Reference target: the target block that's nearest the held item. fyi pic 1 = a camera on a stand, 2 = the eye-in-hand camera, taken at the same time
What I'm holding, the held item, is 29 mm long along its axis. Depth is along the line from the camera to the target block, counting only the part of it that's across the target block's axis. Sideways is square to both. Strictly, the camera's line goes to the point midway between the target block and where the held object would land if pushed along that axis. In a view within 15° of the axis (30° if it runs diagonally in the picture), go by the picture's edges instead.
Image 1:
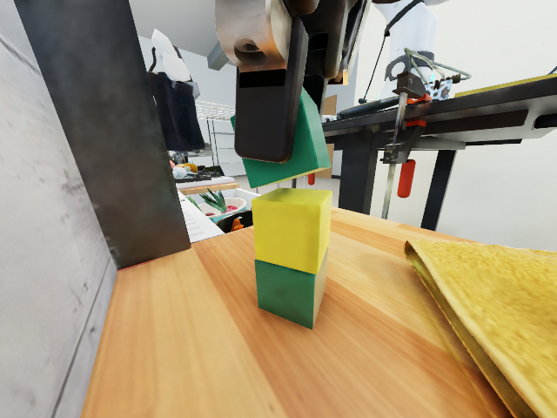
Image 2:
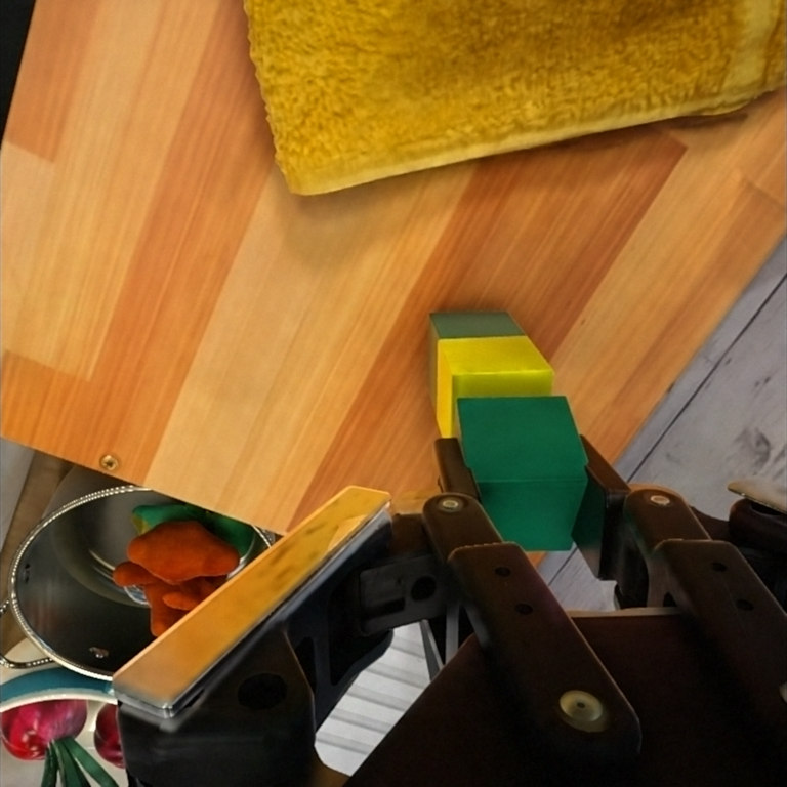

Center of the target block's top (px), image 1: [295, 194]
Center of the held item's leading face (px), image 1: [294, 177]
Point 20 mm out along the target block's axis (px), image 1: [295, 147]
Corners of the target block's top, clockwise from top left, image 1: [250, 199], [279, 187], [333, 190], [321, 205]
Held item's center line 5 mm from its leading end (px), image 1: [291, 166]
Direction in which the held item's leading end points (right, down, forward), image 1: [0.27, 0.96, 0.12]
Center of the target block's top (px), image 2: [501, 419]
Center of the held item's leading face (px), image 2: [505, 433]
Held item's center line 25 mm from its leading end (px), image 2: [520, 505]
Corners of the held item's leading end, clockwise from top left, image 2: [456, 396], [566, 394], [548, 467], [450, 469]
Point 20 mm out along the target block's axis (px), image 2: [518, 454]
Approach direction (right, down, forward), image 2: [-0.07, -0.42, 0.90]
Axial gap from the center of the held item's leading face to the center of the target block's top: 7.5 mm
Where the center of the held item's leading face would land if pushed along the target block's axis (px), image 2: [498, 421]
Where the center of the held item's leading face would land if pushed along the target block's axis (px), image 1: [294, 193]
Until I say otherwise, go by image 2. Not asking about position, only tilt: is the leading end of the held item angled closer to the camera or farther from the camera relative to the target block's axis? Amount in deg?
Closer, 14°
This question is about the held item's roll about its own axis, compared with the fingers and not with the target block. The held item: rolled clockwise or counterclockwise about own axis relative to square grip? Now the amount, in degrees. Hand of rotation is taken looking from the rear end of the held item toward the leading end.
0°
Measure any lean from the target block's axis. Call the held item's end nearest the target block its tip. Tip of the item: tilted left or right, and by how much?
Right by 10°
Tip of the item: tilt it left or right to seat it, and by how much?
Left by 10°
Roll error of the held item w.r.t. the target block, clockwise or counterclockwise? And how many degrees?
0°
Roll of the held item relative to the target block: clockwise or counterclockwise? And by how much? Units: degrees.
0°
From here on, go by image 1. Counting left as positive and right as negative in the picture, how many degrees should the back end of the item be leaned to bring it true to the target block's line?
-15°
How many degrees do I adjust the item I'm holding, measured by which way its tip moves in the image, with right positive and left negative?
-15°
